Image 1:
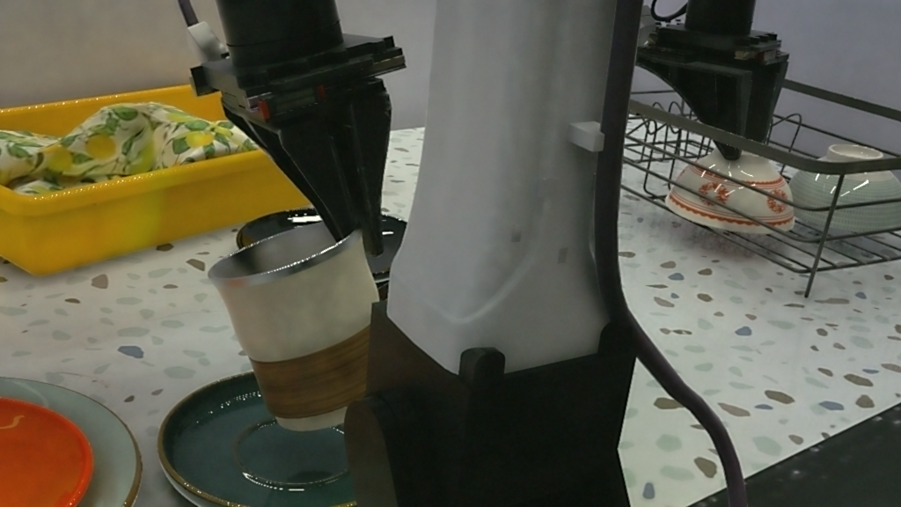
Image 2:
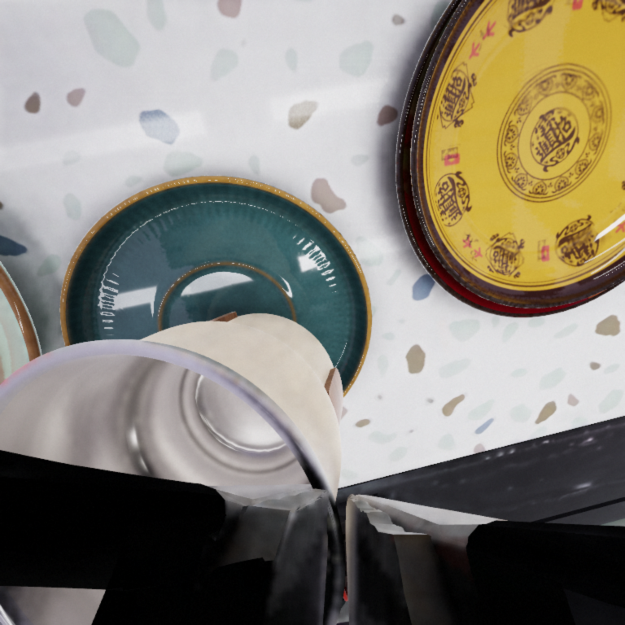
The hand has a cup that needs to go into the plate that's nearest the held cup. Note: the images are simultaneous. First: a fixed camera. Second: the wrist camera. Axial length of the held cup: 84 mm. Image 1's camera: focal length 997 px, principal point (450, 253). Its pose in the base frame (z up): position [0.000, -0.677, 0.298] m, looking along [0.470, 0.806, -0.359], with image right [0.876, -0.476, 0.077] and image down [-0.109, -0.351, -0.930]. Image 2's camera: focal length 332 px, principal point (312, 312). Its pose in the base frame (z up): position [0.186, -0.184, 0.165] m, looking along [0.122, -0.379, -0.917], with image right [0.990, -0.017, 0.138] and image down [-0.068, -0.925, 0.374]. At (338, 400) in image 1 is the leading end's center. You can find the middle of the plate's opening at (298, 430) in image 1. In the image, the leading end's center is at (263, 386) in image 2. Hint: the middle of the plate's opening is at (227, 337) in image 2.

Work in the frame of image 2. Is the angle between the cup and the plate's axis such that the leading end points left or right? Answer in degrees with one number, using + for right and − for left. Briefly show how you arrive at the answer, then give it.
Leading end at (263, 386)
50 mm back along its center line: (213, 448)
If it were straight, that would be at (264, 484)
The difference has a component of 54.5 px left
At about 3.54 px/mm, that's 54.5 / 3.54 = 15.4 mm
Its rear end leans asin(15.4 / 50) = 18° that way, so its leading end points right
So: +18

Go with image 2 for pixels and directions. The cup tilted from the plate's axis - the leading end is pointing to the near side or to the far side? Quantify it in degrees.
far side, 12°

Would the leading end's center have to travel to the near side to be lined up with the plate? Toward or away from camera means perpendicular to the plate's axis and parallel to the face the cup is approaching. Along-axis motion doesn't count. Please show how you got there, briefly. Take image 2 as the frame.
Image 2: leading end at (263, 386), plate at (227, 337)
Image 1: leading end at (338, 400), plate at (298, 430)
Let g be the gap along the axis, d the offset away from image 2's camera, and s the offset to the right in image 2
s ≈ 18.1 mm
In image 2 it looks 17.7 mm out along the axis: 0.45 g + 0.89 d - 0.11 s = 17.7
In image 1 it looks 15.4 mm out along the axis: 0.85 g - 0.51 d + 0.1 s = 15.4
Solving: g = 22.5 mm, d = 10.8 mm
So: yes

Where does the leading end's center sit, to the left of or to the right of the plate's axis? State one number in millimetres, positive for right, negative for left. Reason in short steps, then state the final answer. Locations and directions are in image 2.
Leading end at (263, 386), plate at (227, 337)
Gap along the axis ≈ 22.4 mm
Pushed straight in, it lands at (263, 360)
Its miss has a component of 38.1 px right
Scale that way ≈ 2.11 px/mm
Offset = 38.1 / 2.11 = 18.1 mm
So: +18.1
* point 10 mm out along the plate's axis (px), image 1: (298, 414)
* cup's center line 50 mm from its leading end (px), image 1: (306, 310)
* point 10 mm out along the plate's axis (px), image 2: (225, 347)
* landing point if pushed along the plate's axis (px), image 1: (336, 438)

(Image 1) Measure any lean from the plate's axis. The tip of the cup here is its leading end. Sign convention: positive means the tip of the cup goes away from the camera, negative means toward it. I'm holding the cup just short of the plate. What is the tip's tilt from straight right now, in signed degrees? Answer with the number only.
-8

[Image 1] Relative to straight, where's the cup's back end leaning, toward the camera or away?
It's leaning away from the camera.

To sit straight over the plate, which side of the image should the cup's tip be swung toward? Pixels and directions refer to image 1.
Left

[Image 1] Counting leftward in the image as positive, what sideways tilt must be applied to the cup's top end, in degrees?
-20°

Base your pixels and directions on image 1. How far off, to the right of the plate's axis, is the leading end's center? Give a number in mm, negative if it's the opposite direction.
+20.0

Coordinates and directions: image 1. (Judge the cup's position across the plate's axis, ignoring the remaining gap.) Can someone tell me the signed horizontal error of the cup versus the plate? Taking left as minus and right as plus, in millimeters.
+20.0 mm
